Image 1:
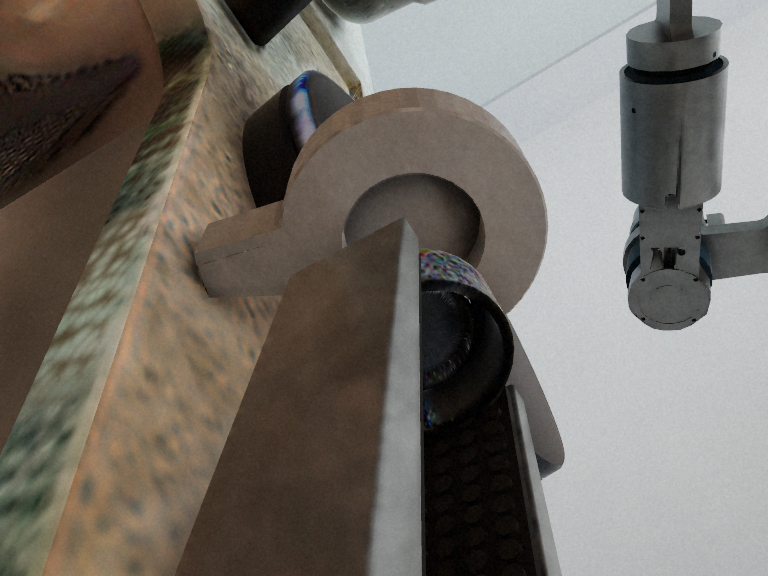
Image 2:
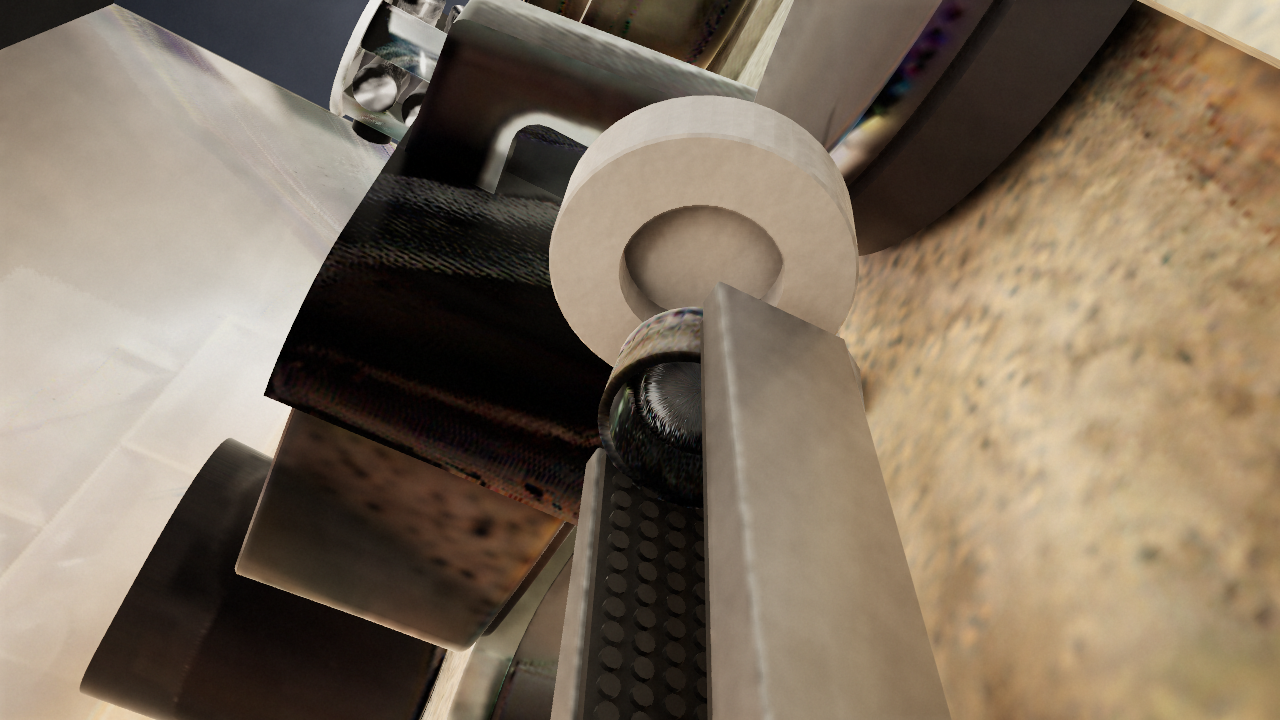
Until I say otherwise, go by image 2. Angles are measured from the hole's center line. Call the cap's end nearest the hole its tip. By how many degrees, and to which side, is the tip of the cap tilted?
7° to the right
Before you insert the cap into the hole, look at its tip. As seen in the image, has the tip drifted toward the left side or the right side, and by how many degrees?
The right side, 7 degrees
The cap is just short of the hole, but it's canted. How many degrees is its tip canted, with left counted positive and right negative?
-7°
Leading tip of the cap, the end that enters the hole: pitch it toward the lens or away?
Toward the lens
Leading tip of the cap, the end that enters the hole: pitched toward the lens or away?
Away
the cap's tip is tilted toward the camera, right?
no
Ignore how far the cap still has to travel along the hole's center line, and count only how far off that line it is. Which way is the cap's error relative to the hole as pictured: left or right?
Right
